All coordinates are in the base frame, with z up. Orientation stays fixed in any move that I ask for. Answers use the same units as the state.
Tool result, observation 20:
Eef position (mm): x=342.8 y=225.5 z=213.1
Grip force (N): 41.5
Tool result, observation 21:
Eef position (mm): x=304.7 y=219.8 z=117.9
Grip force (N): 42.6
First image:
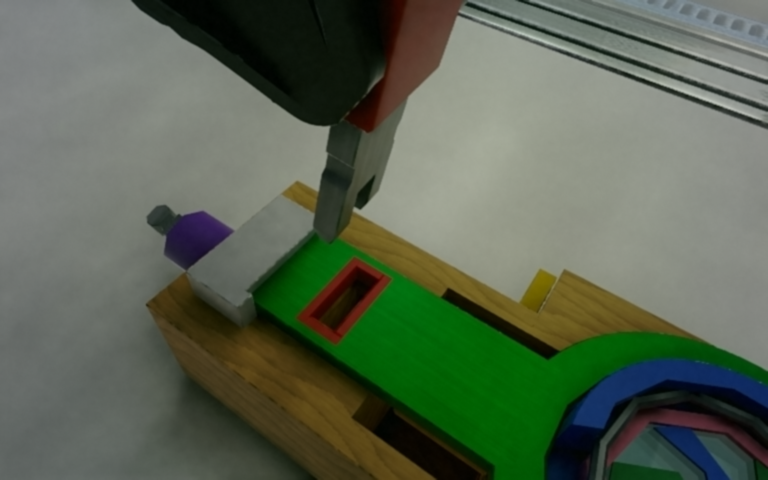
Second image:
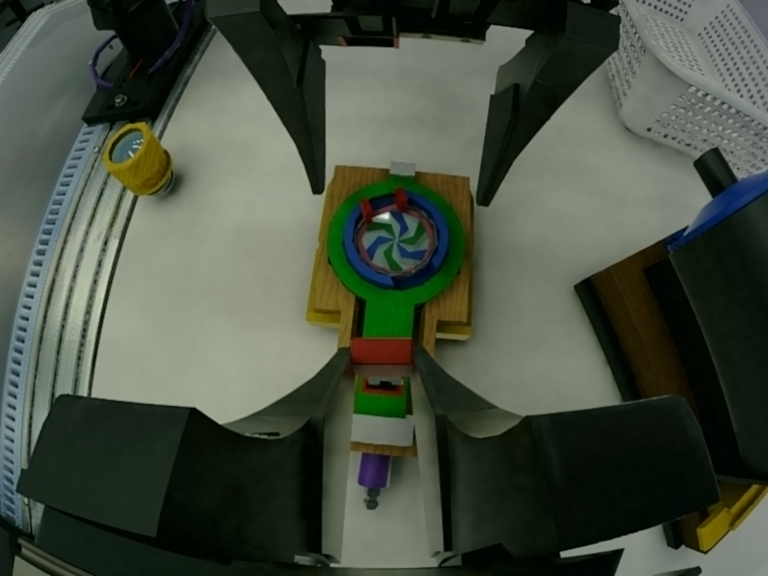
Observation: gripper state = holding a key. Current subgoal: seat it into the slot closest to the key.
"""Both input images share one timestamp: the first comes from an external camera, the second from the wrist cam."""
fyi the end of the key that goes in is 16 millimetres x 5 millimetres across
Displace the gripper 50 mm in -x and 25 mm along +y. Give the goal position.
x=254.7 y=244.8 z=117.9

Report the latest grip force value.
42.6 N
